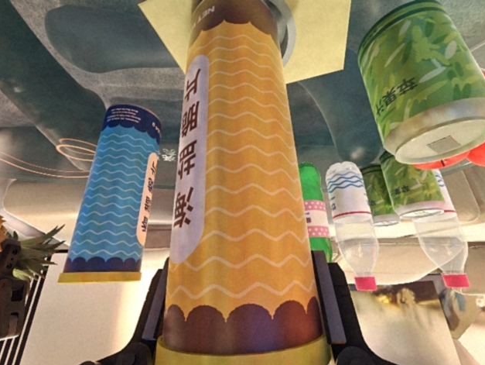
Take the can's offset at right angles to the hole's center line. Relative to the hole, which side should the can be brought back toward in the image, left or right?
Right
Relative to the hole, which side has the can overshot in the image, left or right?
Left
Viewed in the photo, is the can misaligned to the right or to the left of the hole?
Left
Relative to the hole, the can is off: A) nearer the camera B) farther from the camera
A
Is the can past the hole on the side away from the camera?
No
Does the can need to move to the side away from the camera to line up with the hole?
Yes
